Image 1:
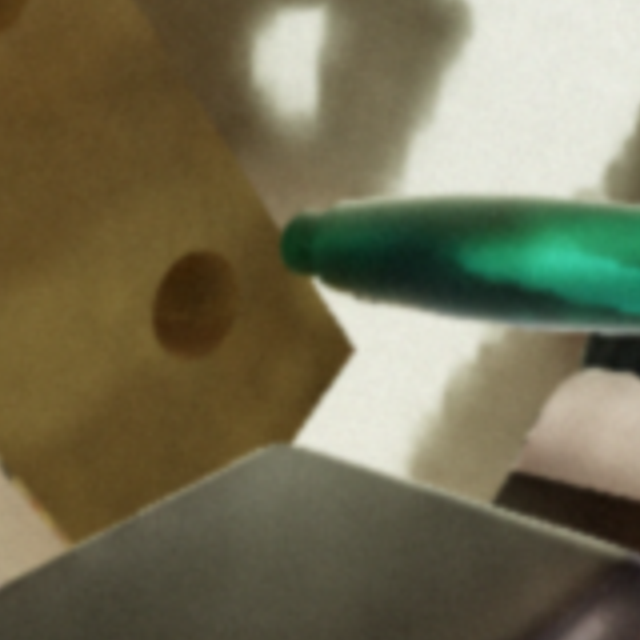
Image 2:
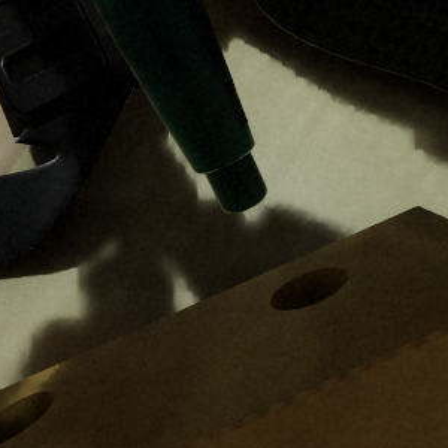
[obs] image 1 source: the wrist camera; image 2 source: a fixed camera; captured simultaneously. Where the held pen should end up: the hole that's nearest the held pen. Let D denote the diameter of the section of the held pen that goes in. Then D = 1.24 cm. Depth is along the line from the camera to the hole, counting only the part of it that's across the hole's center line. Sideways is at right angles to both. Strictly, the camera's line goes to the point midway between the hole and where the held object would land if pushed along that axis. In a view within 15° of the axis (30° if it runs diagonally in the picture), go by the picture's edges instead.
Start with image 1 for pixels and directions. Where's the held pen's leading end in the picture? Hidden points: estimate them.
(300, 243)
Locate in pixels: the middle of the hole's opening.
(197, 304)
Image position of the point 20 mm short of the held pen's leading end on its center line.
(413, 251)
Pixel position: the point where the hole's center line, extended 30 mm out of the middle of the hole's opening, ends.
(367, 328)
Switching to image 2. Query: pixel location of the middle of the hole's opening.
(308, 287)
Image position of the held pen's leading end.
(248, 205)
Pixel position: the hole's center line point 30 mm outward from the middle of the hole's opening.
(231, 96)
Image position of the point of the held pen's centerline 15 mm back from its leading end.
(203, 114)
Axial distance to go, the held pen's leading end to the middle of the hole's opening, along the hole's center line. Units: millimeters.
14.2 mm
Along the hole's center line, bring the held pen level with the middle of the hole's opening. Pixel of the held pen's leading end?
(280, 280)
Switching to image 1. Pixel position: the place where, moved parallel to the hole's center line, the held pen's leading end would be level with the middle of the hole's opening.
(225, 236)
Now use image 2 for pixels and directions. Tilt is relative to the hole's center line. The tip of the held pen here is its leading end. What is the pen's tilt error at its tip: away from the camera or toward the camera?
The tip is off by 2.0° away from the camera.
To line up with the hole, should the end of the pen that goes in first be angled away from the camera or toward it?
toward
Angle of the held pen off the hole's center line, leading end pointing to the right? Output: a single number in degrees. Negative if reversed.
+2.7
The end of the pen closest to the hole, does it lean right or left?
It leans right.
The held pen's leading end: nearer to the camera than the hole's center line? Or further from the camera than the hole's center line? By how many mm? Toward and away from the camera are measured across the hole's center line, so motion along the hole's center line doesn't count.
8.1 mm further
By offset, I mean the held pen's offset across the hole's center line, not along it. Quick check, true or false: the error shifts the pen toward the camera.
False
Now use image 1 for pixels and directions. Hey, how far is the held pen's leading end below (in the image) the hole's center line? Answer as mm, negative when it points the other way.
-8.6
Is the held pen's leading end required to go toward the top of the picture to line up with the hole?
no
